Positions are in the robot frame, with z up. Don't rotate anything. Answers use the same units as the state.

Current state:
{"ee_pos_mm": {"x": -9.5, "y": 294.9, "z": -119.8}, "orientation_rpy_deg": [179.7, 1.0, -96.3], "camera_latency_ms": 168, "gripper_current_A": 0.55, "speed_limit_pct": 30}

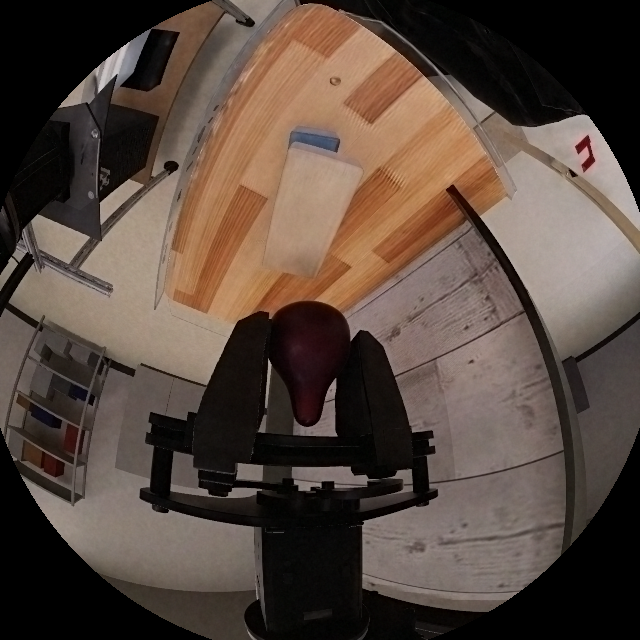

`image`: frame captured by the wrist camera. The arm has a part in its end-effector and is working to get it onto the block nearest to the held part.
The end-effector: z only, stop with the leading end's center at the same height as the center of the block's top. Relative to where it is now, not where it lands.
{"x": 0.0, "y": 0.0, "z": -29.5}
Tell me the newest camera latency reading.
168 ms
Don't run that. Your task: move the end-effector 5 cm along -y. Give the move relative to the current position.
{"x": 0.0, "y": -50.0, "z": 0.0}
